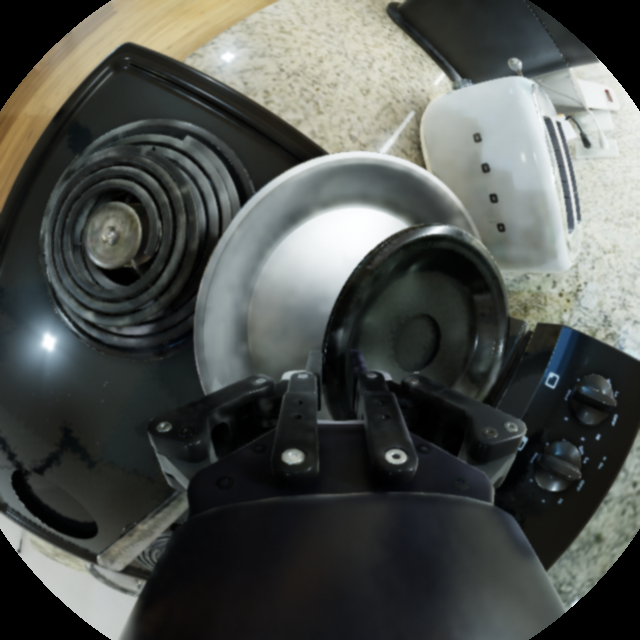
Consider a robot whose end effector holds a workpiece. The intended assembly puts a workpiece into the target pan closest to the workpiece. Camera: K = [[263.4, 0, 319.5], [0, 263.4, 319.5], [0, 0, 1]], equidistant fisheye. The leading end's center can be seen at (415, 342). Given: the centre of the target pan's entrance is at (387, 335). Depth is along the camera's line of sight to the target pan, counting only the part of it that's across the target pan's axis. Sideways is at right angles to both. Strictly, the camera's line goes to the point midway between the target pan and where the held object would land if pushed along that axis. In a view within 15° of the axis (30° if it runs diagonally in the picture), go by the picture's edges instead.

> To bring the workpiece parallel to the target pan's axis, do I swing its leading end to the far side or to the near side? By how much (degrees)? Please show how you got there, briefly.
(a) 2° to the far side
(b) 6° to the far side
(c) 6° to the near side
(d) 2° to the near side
Leading end at (415, 342)
30 mm back along its center line: (437, 353)
If it were straight, that would be at (440, 354)
The difference has a component of 2.5 px to the near side
At about 0.78 px/mm, that's 2.5 / 0.78 = 3.2 mm
Its rear end leans asin(3.2 / 30) = 6° that way, so its leading end points to the far side
Answer: c
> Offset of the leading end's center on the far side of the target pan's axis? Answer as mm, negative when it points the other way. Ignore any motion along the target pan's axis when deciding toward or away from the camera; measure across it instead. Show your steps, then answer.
Leading end at (415, 342), target pan at (387, 335)
Gap along the axis ≈ 21.0 mm
Pushed straight in, it lands at (400, 335)
Its miss has a component of 11.6 px to the far side
Scale that way ≈ 0.83 px/mm
Offset = 11.6 / 0.83 = 14.0 mm
Answer: +14.0
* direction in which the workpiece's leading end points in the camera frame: [-0.27, -0.20, 0.94]
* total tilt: 6°
